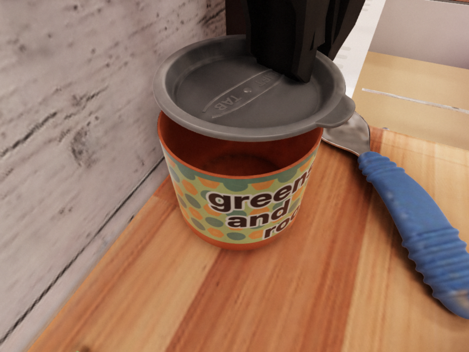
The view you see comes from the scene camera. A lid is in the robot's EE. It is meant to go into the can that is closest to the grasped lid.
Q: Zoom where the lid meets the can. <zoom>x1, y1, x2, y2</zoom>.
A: <zoom>60, 0, 350, 290</zoom>
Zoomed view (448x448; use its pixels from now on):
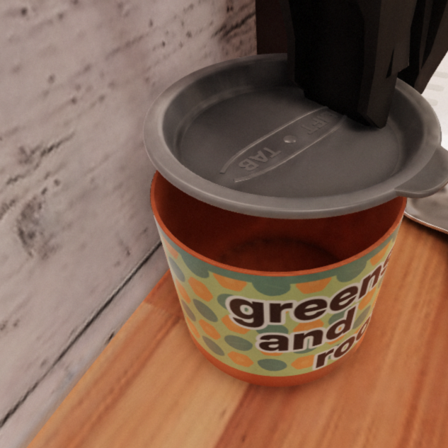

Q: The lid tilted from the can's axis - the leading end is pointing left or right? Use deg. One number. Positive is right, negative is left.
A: 0

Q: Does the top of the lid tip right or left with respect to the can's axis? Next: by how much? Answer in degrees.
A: 0°

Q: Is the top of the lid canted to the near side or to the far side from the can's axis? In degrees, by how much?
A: 0°

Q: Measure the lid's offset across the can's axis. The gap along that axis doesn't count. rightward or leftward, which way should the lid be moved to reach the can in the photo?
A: leftward

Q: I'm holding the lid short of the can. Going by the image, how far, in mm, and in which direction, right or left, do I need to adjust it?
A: 2.8 mm, left
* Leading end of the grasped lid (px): (290, 141)
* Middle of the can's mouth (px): (277, 178)
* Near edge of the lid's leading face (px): (290, 217)
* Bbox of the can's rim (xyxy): [155, 114, 402, 271]
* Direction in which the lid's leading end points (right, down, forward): [0.00, 0.65, 0.76]
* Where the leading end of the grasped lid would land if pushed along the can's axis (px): (289, 172)
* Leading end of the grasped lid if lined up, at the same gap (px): (278, 147)
